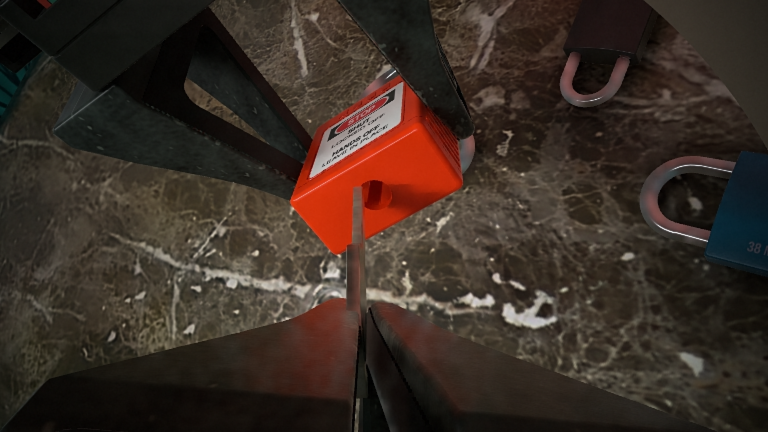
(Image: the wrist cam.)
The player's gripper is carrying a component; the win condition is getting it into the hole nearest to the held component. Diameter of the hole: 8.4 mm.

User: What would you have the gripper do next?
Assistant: Tilt the component's tail end 5° left, pivoting on its leading end. Move the component 3.7 mm right and 1.6 mm to the far side. Then push it straight in.
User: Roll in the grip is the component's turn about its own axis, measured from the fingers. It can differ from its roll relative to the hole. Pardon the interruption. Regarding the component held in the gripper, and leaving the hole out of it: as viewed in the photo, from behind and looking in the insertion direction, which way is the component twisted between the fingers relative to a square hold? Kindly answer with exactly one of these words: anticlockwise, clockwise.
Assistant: anticlockwise
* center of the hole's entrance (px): [374, 195]
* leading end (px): [359, 194]
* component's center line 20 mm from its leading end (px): [358, 241]
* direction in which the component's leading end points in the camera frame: [-0.03, -0.52, 0.86]
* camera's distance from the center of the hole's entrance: 14.5 cm
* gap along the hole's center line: 3.5 mm
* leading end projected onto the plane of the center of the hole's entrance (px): [360, 187]
